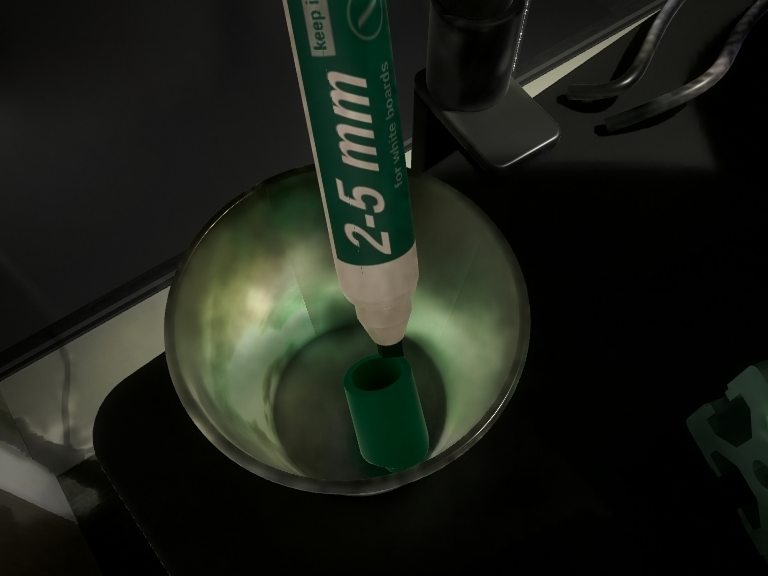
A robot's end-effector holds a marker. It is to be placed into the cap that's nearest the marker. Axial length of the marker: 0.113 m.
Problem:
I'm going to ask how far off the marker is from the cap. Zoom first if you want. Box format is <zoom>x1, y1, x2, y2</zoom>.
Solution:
<zoom>340, 200, 540, 400</zoom>
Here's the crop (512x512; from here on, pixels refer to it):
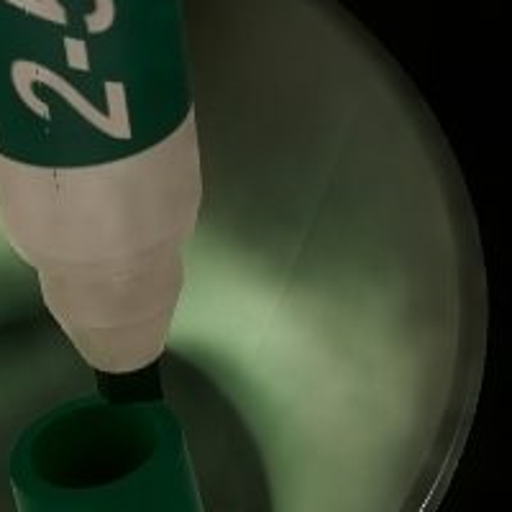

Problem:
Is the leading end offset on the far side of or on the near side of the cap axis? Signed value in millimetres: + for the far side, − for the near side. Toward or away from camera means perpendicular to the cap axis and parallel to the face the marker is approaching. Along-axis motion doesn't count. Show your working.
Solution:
Leading end at (138, 401), cap at (94, 444)
Gap along the axis ≈ 5.6 mm
Pushed straight in, it lands at (151, 450)
Its miss has a component of 21.6 px to the near side
Scale that way ≈ 6.59 px/mm
Offset = 21.6 / 6.59 = 3.3 mm
Answer: -3.3

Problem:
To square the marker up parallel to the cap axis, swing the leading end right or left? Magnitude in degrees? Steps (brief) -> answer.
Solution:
Leading end at (138, 401)
30 mm back along its center line: (93, 113)
If it were straight, that would be at (59, 104)
The difference has a component of 30.0 px right
At about 12.57 px/mm, that's 30.0 / 12.57 = 2.4 mm
Its rear end leans asin(2.4 / 30) = 5° that way, so its leading end points left
Answer: 5 degrees right

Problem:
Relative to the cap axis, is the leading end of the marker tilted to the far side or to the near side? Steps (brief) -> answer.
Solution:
Leading end at (138, 401)
30 mm back along its center line: (93, 113)
If it were straight, that would be at (59, 104)
The difference has a component of 16.0 px to the near side
At about 5.47 px/mm, that's 16.0 / 5.47 = 2.9 mm
Its rear end leans asin(2.9 / 30) = 6° that way, so its leading end points to the far side
Answer: far side
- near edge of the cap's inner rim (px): (104, 484)
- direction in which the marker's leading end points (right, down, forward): [0.13, 0.81, 0.57]
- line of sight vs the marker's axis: 50 degrees
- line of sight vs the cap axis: 54 degrees
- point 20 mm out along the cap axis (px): (42, 262)
